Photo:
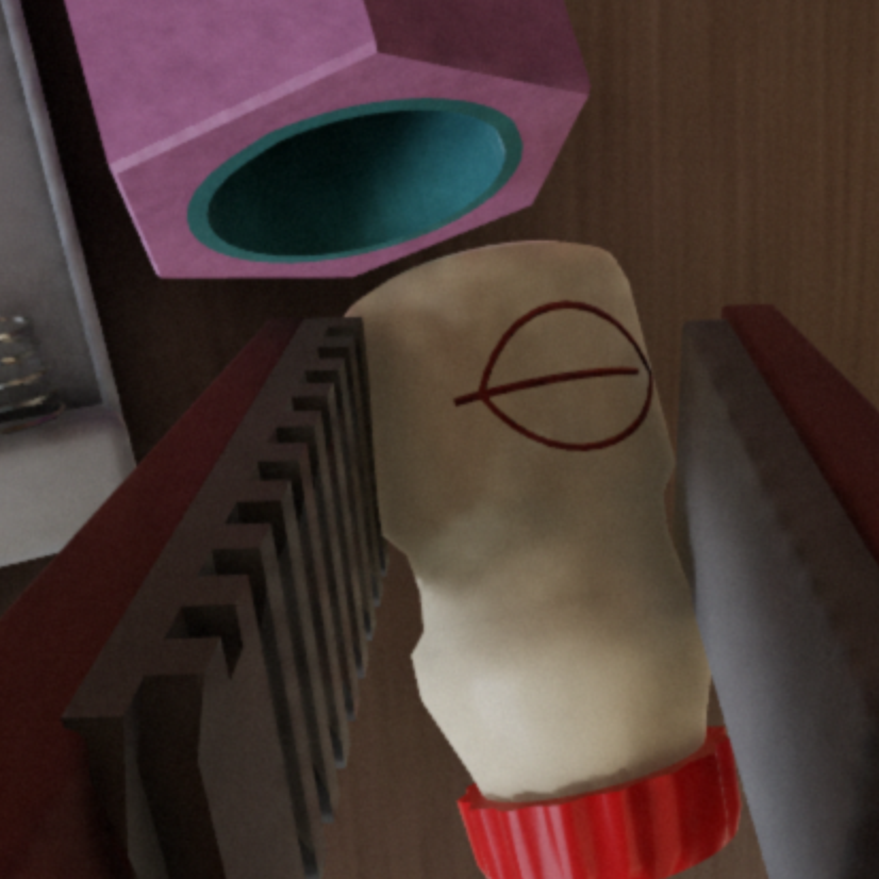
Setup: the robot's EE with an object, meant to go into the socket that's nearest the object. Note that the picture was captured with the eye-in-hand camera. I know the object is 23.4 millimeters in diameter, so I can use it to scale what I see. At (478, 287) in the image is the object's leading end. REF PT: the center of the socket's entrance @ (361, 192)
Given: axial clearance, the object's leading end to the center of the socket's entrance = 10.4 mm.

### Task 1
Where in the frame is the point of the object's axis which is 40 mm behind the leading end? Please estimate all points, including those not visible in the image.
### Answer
(600, 792)
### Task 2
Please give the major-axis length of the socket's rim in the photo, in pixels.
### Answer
305 px
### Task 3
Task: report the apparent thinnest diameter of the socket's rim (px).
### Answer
129 px
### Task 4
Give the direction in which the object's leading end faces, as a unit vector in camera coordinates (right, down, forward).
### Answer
[-0.24, -0.97, 0.11]
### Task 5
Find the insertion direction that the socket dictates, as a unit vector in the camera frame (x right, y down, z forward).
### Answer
[-0.29, -0.95, 0.10]
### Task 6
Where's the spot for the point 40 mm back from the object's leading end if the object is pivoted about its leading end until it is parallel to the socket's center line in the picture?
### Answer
(628, 782)
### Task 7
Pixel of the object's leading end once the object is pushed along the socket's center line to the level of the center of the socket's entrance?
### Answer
(441, 166)
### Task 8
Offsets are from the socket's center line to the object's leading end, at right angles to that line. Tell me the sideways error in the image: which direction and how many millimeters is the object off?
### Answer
Right, 6.7 mm
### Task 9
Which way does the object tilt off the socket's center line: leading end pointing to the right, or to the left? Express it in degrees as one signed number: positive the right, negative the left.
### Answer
3.2
